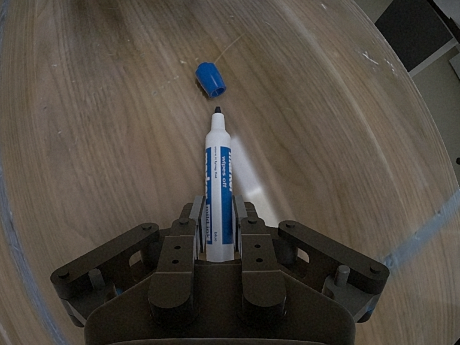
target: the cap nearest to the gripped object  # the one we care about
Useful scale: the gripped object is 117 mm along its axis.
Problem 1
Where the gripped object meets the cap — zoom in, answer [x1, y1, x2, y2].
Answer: [180, 70, 280, 170]
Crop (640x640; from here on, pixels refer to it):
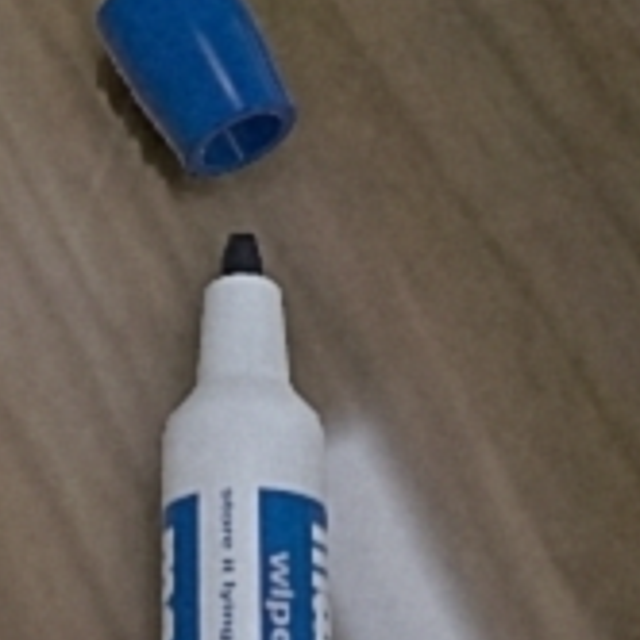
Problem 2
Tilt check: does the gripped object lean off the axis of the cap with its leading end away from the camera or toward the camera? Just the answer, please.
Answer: Away
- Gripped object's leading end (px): (237, 228)
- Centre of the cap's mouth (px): (242, 141)
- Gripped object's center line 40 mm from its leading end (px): (239, 548)
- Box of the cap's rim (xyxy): [203, 114, 281, 167]
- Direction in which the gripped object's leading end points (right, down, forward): [-0.02, -0.97, 0.22]
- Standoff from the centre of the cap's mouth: 10.6 mm
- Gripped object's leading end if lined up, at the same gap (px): (281, 210)
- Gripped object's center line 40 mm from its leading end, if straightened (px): (395, 519)
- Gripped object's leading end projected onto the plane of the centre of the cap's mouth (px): (199, 159)
